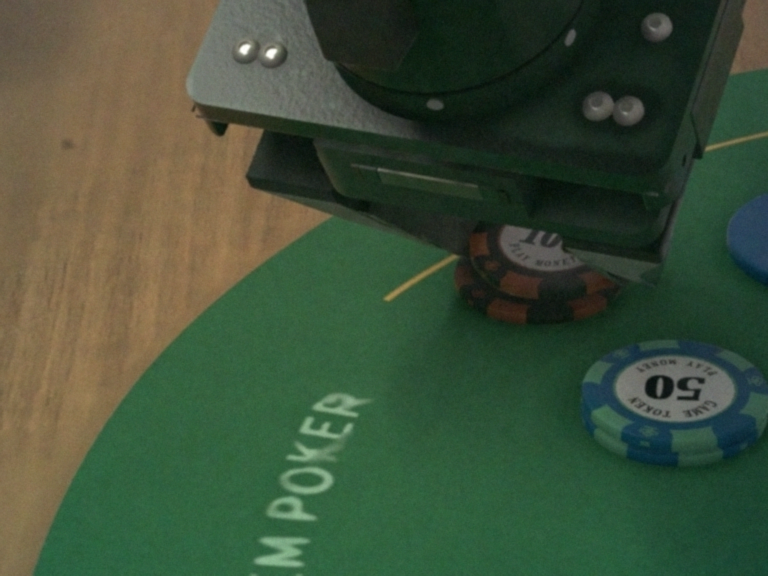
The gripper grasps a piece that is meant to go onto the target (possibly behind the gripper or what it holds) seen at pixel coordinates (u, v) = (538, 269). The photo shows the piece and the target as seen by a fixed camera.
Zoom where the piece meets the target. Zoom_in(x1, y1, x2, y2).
zoom_in(350, 30, 730, 410)
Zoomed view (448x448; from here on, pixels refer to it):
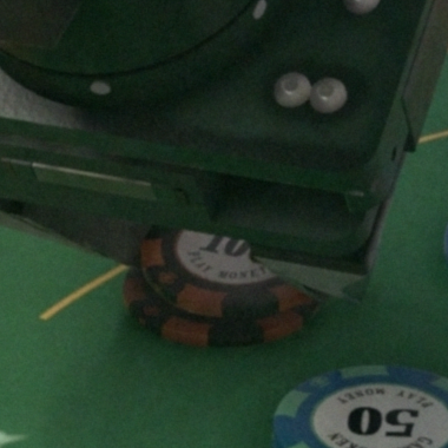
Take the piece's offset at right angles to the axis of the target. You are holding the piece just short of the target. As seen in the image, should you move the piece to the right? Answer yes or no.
No
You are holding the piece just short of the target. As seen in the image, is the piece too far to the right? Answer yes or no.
Yes
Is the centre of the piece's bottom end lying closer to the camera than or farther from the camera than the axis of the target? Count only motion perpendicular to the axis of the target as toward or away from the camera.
Closer
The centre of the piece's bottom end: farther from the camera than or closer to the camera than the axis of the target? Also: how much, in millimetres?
Closer, 1 mm
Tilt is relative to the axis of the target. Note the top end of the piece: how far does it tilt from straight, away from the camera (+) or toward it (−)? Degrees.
-6.0°
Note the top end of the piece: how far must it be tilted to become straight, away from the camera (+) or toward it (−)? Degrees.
6.0°
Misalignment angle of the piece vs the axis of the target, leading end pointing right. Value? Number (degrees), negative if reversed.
2.7
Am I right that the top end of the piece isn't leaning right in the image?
Yes
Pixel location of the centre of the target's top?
(222, 282)
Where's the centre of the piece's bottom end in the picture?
(242, 257)
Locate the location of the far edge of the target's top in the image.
(222, 232)
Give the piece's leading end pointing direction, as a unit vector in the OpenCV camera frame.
[0.09, 0.79, 0.60]
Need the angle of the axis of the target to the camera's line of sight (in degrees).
59.0 deg
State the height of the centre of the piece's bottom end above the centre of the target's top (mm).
7 mm
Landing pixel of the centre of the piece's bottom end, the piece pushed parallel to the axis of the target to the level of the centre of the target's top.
(242, 286)
